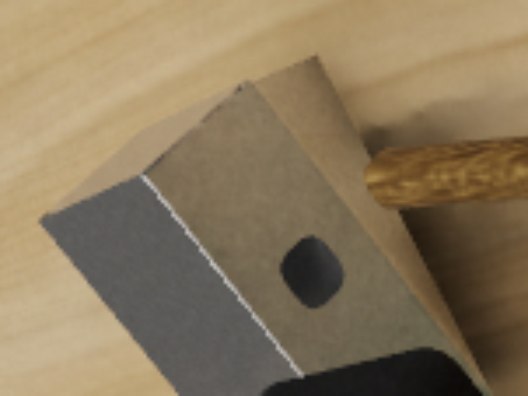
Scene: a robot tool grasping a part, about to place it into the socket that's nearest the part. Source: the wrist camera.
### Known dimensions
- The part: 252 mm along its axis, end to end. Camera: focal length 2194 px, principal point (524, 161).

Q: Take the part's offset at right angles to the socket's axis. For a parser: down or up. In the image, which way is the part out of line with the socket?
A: up

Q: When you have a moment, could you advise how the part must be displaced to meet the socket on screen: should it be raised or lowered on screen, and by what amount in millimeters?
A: Lowered, 9 mm

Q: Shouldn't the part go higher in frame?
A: No

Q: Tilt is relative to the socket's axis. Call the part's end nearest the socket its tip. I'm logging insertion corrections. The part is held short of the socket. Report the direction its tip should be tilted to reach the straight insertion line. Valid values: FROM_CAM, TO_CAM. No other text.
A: TO_CAM

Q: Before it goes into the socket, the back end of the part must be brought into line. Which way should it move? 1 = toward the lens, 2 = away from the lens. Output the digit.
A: 2

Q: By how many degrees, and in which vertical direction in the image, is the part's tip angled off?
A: 9° up

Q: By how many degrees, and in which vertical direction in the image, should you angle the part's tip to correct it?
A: 9° down

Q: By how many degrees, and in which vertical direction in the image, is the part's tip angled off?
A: 9° up
